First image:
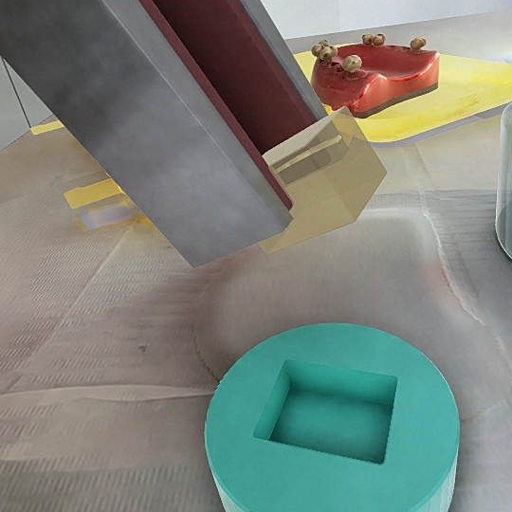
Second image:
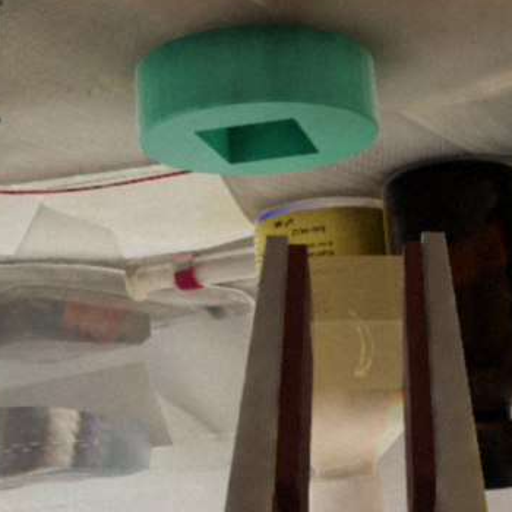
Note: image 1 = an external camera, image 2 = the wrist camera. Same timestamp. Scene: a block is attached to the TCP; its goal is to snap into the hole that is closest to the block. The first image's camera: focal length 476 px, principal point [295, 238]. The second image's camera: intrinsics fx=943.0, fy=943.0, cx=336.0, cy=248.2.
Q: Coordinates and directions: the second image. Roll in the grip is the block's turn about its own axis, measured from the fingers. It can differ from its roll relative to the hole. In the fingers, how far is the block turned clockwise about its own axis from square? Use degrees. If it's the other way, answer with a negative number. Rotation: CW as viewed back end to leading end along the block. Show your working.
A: Across its leading end, its midline runs from [310, 291] to [402, 291]
Square in the fingers, that would run from [310, 292] to [402, 290]
So it's rolled about 1° clockwise
=> 1

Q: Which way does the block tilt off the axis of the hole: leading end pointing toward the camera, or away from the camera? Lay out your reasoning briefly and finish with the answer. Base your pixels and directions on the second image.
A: If it were straight, the block would be seen about 82° from end-on
It's seen about 52° from end-on
Its back end leans 82 - 52 = 30° toward the camera, so its leading end points away from the camera
=> away

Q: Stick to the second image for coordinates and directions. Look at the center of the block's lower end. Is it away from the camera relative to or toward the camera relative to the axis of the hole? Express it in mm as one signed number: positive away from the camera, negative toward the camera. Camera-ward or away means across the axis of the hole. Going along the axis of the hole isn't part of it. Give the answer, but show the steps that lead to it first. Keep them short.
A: The second image: leading end at [356, 291], hole at [259, 142]
The first image: leading end at [327, 214], hole at [328, 405]
Let g be the gap along the axis, d the offset away from the second image's camera, and s the offset to the right in the second image
s ≈ 15.7 mm
In the second image it looks 27.3 mm out along the axis: 0.95 g + 0.3 d - 0.01 s = 27.3
In the first image it looks 3.5 mm across the axis (right is positive): 0.86 d + 0.51 s = 3.5
Solving: g = 30.6 mm, d = -5.2 mm
=> -5.2

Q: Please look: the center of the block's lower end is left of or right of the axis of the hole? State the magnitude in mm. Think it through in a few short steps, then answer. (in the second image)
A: Leading end at [356, 291], hole at [259, 142]
Gap along the axis ≈ 30.5 mm
Pushed straight in, it lands at [342, 128]
Its miss has a component of 83.8 px right
Scale that way ≈ 5.33 px/mm
Offset = 83.8 / 5.33 = 15.7 mm
=> right, 15.7 mm

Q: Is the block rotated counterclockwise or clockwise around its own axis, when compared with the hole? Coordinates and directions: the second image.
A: clockwise

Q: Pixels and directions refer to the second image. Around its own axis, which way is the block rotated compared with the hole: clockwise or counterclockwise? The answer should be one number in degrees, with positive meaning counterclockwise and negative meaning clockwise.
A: -11
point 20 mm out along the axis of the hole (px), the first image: [318, 322]
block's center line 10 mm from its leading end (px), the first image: [295, 168]
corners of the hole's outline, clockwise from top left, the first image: [285, 359], [398, 376], [383, 465], [251, 437]
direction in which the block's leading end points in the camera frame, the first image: [0.56, 0.78, 0.28]
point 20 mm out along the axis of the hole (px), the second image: [266, 245]
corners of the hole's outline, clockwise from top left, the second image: [193, 131], [294, 118], [319, 152], [230, 164]
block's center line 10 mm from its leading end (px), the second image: [356, 337]
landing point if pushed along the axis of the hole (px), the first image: [337, 341]
